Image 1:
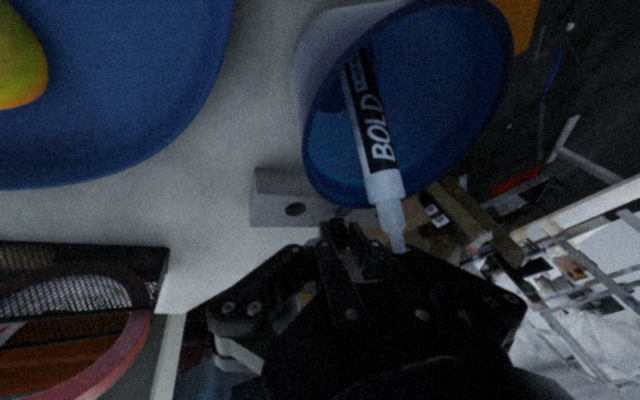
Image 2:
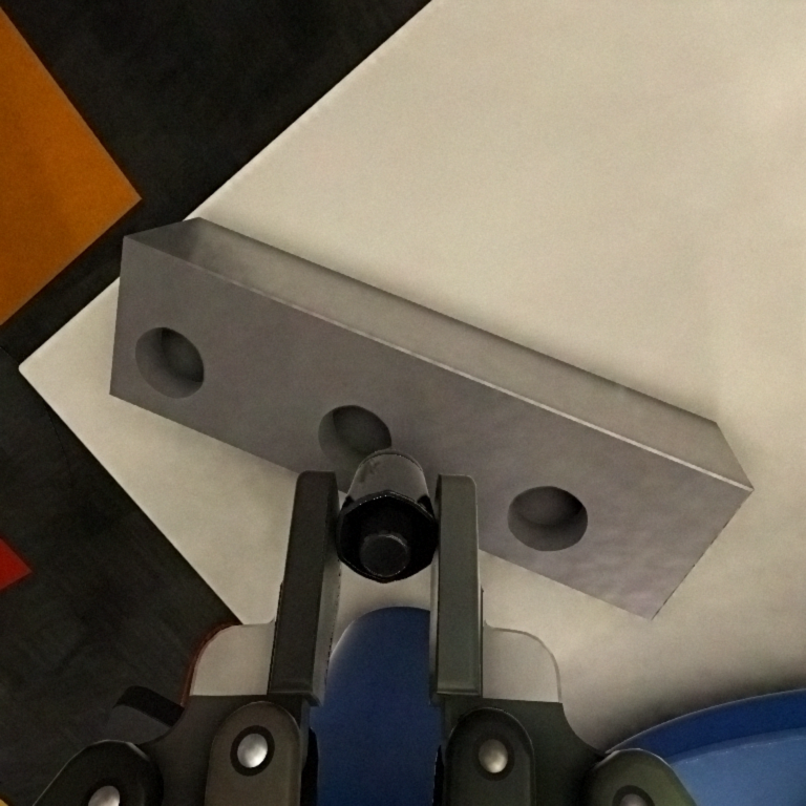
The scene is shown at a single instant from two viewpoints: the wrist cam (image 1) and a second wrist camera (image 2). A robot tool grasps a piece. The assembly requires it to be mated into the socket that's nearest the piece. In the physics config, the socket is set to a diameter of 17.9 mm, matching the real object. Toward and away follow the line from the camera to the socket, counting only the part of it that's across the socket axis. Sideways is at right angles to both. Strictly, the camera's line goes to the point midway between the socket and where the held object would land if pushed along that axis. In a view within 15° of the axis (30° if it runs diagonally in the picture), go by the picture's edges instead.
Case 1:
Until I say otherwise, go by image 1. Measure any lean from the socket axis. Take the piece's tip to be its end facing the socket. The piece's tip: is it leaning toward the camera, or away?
toward
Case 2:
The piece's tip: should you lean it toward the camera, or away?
away
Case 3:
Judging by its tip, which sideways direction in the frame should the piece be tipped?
Left
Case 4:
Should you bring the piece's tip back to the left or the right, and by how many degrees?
The left, 13°
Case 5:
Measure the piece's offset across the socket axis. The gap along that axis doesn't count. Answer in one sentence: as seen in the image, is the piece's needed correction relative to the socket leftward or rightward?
Its needed correction is rightward.
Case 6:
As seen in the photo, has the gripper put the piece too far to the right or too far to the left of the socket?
It has put it too far to the left.
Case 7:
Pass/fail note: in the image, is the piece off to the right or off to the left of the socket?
Off to the left
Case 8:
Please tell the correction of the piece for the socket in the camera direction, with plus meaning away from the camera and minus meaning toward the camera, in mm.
+6.0 mm
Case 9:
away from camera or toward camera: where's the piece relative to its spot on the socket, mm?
toward camera, 6.0 mm
